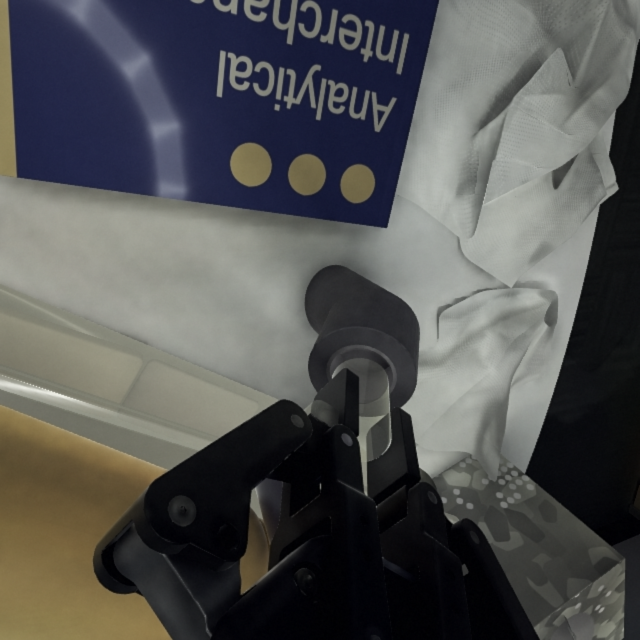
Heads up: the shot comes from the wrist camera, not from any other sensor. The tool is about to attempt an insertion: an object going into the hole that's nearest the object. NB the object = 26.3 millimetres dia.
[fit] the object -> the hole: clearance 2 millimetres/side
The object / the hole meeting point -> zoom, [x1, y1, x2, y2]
[290, 340, 430, 480]
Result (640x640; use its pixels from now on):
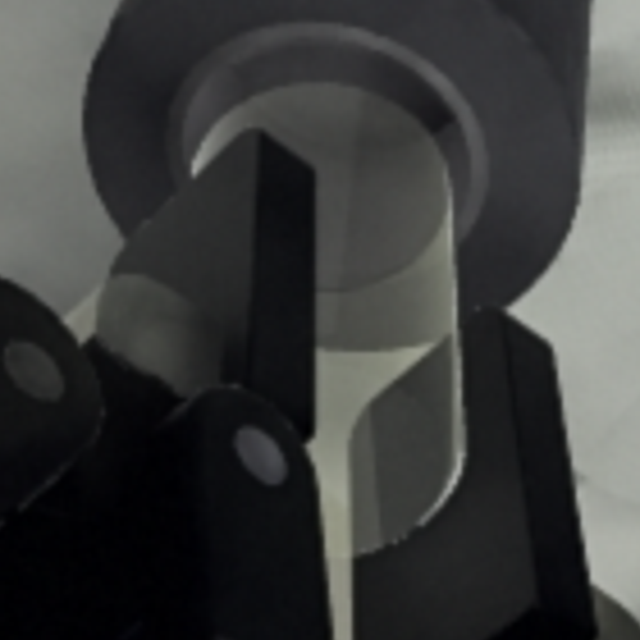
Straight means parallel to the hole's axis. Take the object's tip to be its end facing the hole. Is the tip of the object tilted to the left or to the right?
The tip is tilted to the left.
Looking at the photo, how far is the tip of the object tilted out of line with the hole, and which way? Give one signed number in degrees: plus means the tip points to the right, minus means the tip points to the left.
-7.7°
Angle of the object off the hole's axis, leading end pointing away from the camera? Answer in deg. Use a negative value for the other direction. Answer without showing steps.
2.3
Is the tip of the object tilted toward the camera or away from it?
away
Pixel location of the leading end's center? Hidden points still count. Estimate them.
(319, 191)
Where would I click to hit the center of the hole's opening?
(324, 160)
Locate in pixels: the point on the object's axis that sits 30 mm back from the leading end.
(316, 391)
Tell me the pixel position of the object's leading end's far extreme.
(295, 290)
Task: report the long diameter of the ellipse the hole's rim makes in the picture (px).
293 px
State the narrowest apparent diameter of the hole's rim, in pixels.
233 px
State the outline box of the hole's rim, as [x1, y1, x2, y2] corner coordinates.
[183, 36, 471, 275]
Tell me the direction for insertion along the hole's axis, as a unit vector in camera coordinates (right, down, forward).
[0.23, -0.47, 0.85]
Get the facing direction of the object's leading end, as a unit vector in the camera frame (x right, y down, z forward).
[0.09, -0.47, 0.88]
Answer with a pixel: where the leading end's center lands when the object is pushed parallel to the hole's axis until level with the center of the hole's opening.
(326, 163)
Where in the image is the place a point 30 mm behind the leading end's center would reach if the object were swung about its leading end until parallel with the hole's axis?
(269, 391)
